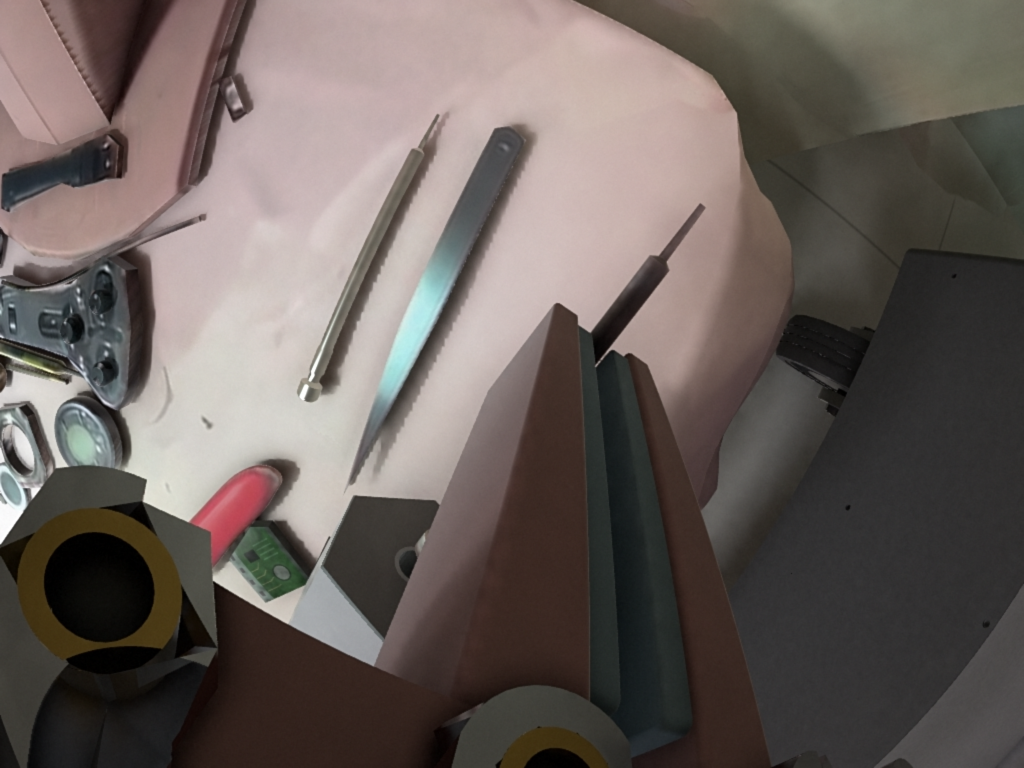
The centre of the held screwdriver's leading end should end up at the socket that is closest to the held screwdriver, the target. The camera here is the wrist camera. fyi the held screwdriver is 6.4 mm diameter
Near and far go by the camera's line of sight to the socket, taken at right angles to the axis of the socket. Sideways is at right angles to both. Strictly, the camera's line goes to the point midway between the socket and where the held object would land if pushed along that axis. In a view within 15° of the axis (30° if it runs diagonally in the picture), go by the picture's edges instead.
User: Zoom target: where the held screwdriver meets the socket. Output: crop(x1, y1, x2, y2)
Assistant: crop(390, 500, 490, 600)
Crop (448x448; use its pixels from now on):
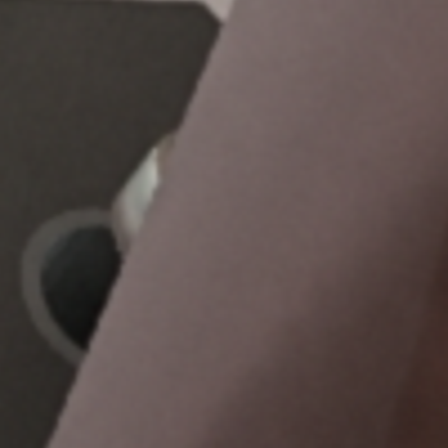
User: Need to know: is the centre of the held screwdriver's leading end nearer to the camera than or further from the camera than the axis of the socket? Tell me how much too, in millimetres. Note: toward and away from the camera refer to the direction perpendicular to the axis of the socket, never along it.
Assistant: 0.2 mm further
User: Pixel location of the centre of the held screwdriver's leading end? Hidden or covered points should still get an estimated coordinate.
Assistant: [164, 249]
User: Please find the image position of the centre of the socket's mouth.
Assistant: [117, 296]
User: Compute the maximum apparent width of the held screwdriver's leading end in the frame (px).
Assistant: 140
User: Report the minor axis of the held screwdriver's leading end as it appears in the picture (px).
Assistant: 88
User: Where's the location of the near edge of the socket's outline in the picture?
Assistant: [75, 346]
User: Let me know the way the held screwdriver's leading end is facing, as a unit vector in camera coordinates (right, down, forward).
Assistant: [-0.57, 0.76, 0.32]
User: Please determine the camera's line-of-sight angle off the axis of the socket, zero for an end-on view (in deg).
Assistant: 39
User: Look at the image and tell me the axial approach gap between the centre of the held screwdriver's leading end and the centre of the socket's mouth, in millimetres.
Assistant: 4.7
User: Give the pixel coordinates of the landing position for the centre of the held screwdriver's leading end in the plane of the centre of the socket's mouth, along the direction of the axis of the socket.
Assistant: [123, 298]
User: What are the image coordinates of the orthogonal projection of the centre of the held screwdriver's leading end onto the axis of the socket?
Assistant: [157, 247]
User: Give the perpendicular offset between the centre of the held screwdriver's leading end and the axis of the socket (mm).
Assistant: 0.3
